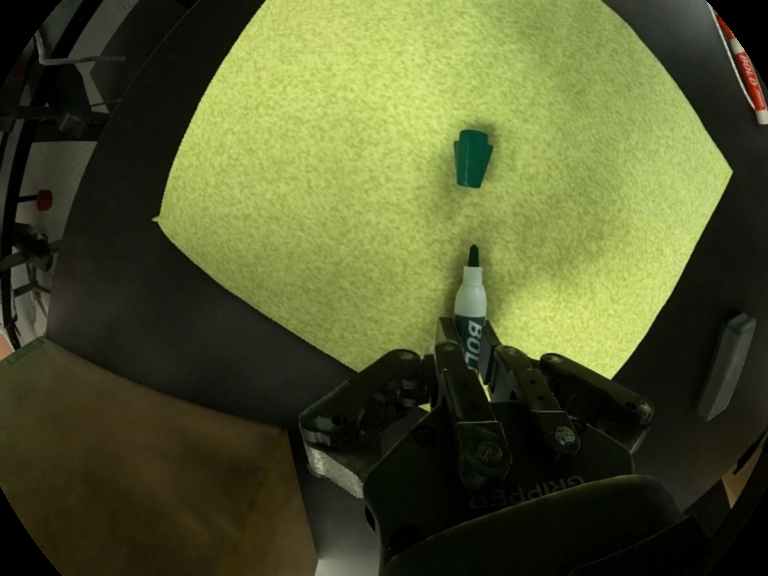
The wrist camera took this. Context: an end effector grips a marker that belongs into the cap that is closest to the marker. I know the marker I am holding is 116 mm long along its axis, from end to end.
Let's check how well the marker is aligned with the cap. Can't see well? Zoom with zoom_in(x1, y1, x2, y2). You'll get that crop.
zoom_in(410, 130, 570, 290)
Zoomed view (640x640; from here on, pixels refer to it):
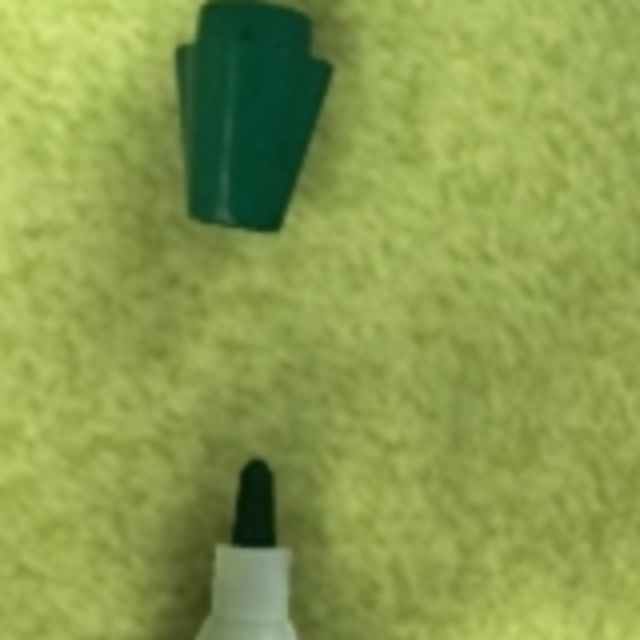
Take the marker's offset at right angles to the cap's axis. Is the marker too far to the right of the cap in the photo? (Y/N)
Y
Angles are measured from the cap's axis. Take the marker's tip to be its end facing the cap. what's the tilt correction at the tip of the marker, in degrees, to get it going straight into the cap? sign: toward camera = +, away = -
+11°
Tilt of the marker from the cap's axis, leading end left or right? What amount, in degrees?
7° left
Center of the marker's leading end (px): [257, 458]
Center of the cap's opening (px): [233, 226]
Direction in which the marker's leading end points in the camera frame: [0.03, -0.99, -0.11]
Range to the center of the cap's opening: 15.7 cm
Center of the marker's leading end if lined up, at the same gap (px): [201, 452]
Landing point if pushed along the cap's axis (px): [290, 236]
